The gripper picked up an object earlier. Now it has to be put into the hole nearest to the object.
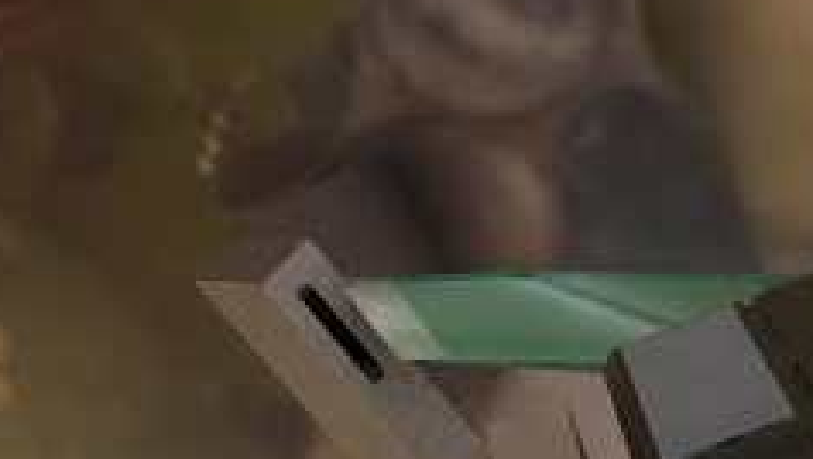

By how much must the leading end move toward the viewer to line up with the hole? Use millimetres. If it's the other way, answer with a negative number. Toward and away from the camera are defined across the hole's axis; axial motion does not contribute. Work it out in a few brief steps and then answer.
Leading end at (372, 318), hole at (341, 333)
Gap along the axis ≈ 3.0 mm
Pushed straight in, it lands at (364, 317)
Its miss has a component of 20.8 px away from the viewer
Scale that way ≈ 6.31 px/mm
Offset = 20.8 / 6.31 = 3.3 mm
Final answer: 3.3
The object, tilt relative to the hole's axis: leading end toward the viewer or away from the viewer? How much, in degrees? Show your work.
If it were straight, the object would be seen about 23° from end-on
It's seen about 26° from end-on
Its tail end leans 26 - 23 = 3° away from the viewer, so its leading end points toward the viewer
Final answer: 3° toward
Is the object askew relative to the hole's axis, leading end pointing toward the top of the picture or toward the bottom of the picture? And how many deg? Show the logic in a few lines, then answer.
Leading end at (372, 318)
50 mm back along its center line: (542, 325)
If it were straight, that would be at (522, 332)
The difference has a component of 8.5 px toward the top of the picture
At about 7.79 px/mm, that's 8.5 / 7.79 = 1.1 mm
Its tail end leans asin(1.1 / 50) = 1° that way, so its leading end points toward the bottom of the picture
Final answer: 1° down
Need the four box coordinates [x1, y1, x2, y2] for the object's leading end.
[337, 276, 405, 360]
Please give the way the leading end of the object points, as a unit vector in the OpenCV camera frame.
[-0.53, 0.07, 0.84]
